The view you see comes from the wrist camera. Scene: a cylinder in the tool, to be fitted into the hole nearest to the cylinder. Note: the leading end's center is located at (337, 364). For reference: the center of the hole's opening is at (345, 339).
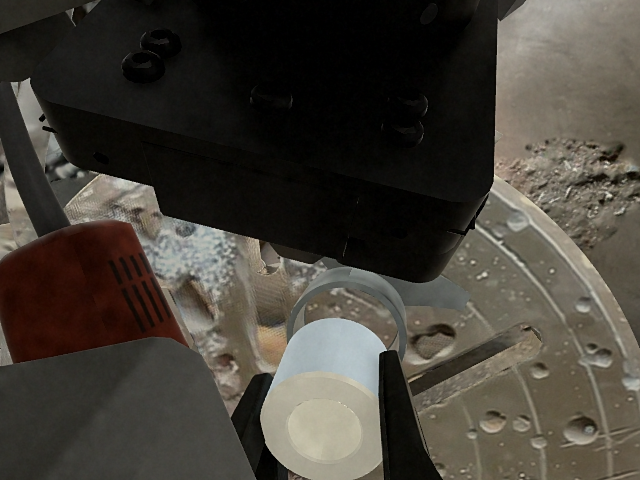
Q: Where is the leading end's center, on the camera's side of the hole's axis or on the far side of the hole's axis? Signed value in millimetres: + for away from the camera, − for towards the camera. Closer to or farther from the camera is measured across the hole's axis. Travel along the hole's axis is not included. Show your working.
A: Leading end at (337, 364), hole at (345, 339)
Gap along the axis ≈ 3.5 mm
Pushed straight in, it lands at (338, 359)
Its miss has a component of 21.4 px away from the camera
Scale that way ≈ 2.85 px/mm
Offset = 21.4 / 2.85 = 7.5 mm
Answer: 7.5
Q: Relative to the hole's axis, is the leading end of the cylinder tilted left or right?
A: left
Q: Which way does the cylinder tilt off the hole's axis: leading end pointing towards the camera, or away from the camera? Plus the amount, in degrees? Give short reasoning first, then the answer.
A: Leading end at (337, 364)
30 mm back along its center line: (325, 426)
If it were straight, that would be at (322, 412)
The difference has a component of 12.8 px away from the camera
At about 3.44 px/mm, that's 12.8 / 3.44 = 3.7 mm
Its tail end leans asin(3.7 / 30) = 7° that way, so its leading end points towards the camera
Answer: towards, 7°
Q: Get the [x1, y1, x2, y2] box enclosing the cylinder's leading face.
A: [285, 316, 390, 409]
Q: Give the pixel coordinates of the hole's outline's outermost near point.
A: (359, 289)
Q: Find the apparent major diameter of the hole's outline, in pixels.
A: 108 px
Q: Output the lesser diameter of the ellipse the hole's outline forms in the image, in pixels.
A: 100 px
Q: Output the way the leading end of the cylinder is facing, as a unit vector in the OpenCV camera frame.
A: [0.14, -0.30, 0.94]
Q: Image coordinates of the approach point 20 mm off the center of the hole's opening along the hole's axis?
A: (337, 365)
